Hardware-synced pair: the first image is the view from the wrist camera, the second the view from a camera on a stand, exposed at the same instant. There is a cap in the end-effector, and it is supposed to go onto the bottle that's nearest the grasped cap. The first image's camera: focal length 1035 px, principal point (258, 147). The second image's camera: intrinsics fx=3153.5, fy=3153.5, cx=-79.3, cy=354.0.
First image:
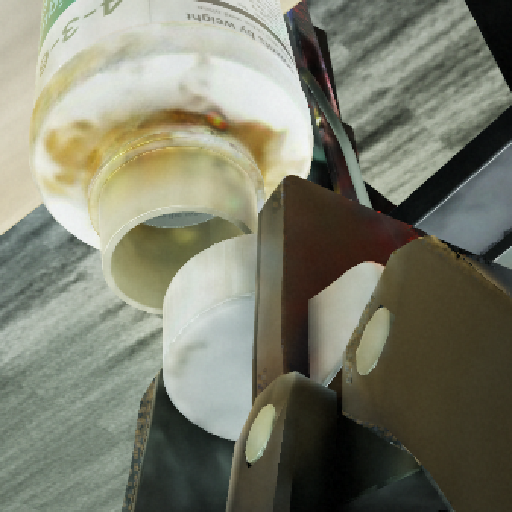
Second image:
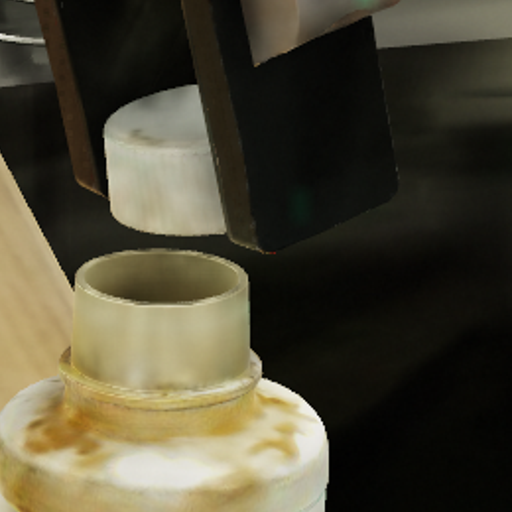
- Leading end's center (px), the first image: (267, 310)
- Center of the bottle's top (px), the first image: (182, 264)
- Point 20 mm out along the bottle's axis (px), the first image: (193, 386)
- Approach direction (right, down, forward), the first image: [-0.12, -0.64, 0.76]
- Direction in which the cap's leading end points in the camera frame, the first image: [-0.04, -0.56, 0.82]
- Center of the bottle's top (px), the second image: (161, 275)
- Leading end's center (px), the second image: (219, 198)
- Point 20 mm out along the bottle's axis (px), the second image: (163, 119)
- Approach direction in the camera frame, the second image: [0.02, 0.94, 0.35]
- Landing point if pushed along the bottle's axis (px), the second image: (218, 255)
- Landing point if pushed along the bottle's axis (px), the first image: (260, 269)
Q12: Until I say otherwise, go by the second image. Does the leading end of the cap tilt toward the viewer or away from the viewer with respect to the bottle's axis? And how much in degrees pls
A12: 1° away
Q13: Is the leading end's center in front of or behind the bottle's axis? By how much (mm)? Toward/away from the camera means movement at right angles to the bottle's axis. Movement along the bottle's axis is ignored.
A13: 8 mm behind
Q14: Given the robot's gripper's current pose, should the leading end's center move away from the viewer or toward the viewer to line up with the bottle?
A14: Toward
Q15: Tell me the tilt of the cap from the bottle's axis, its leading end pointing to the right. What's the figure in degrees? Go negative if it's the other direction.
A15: 7
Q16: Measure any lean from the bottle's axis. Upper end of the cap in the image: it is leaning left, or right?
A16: left
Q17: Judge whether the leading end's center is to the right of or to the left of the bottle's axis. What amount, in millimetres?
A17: 7 mm right
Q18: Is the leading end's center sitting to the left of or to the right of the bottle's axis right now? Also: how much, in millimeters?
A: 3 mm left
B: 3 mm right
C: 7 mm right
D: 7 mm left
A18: C
